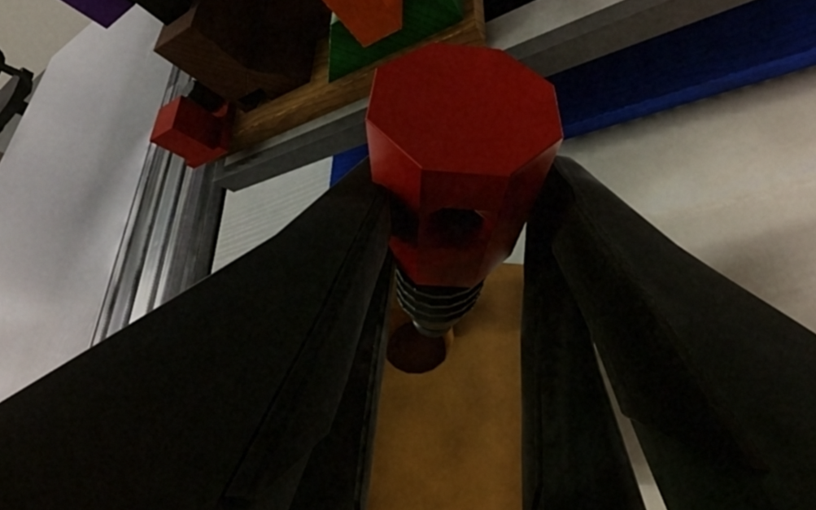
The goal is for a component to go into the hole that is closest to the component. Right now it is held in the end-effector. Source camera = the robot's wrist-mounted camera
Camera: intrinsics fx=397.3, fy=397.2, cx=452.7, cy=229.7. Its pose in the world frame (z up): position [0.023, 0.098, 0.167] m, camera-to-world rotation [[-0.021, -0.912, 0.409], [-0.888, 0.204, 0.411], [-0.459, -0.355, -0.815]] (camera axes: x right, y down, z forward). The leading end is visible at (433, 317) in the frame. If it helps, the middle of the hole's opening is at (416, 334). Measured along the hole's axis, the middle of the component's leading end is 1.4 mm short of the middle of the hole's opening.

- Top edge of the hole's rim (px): (418, 298)
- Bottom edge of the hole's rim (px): (415, 373)
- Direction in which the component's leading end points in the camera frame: [-0.10, 0.54, 0.83]
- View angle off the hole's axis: 10°
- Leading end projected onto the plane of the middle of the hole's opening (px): (432, 318)

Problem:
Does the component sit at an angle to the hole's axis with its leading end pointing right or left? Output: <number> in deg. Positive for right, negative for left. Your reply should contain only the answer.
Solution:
-1

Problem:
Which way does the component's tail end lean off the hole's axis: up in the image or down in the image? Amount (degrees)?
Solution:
8° up

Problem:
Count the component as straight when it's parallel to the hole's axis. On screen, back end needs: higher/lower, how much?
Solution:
Lower, 8°

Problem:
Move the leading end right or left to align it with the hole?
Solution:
Left

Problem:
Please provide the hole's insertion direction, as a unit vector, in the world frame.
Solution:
[-0.01, 0.53, -0.85]

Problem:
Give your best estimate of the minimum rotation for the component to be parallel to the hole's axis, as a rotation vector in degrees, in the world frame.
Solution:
[-1, -7, -4]

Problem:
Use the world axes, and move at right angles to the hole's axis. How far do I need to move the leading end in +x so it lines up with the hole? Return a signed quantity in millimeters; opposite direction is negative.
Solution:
-4.4

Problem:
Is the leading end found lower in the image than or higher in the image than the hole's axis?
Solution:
Higher
